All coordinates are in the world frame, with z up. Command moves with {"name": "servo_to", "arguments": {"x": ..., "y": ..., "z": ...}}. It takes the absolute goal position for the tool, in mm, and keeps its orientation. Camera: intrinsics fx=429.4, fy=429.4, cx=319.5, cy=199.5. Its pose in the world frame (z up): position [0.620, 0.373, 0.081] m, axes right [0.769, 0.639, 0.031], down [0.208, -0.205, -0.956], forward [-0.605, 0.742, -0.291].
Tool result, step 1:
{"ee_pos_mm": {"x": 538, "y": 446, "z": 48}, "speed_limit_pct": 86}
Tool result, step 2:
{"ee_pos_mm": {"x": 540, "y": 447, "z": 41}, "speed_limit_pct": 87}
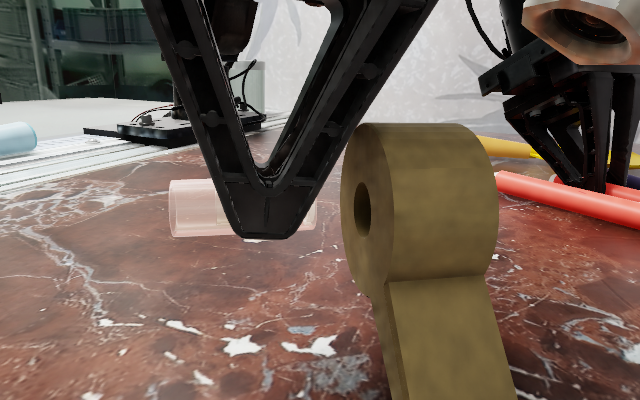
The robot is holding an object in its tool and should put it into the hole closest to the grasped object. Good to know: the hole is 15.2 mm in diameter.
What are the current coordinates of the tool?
{"x": 540, "y": 447, "z": 41}
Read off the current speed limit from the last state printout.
87%
